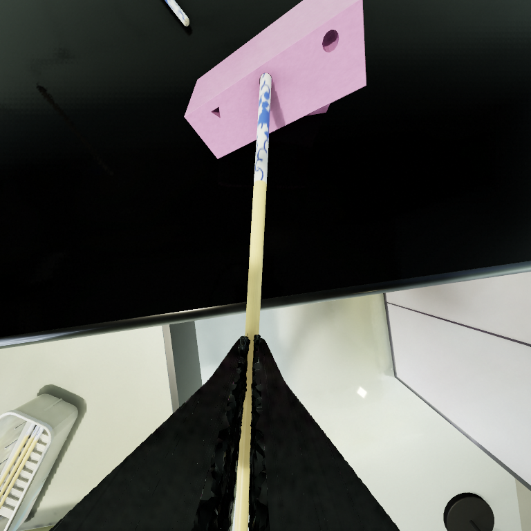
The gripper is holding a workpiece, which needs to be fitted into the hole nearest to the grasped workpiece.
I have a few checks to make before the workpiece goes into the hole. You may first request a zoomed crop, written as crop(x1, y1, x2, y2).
crop(200, 40, 300, 140)
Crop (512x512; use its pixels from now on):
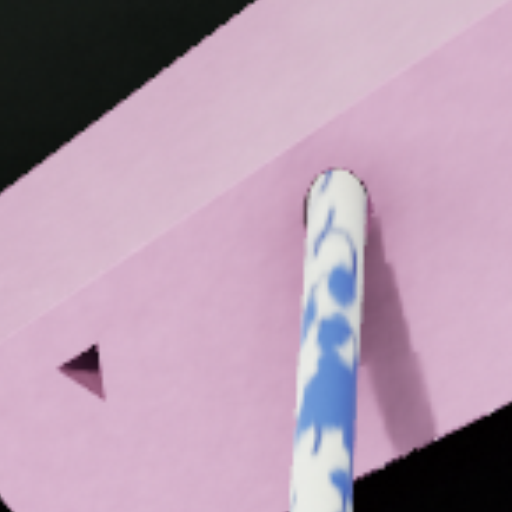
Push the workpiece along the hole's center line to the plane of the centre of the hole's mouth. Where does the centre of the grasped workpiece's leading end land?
(338, 194)
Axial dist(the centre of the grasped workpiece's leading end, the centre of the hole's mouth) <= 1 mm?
Yes
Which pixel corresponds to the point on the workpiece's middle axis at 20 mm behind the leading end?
(330, 328)
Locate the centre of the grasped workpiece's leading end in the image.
(338, 197)
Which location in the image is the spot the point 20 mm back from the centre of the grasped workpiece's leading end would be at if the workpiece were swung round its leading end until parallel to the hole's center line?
(331, 286)
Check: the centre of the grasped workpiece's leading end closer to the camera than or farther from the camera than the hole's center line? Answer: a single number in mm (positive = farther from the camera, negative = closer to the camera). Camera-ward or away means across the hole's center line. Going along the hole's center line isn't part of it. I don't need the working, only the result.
-2
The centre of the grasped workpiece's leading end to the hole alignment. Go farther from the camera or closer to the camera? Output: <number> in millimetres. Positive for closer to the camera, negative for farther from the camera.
-2
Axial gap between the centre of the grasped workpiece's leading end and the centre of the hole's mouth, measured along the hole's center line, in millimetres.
1 mm
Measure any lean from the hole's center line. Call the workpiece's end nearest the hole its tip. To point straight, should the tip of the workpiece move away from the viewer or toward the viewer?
away
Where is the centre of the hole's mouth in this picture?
(337, 213)
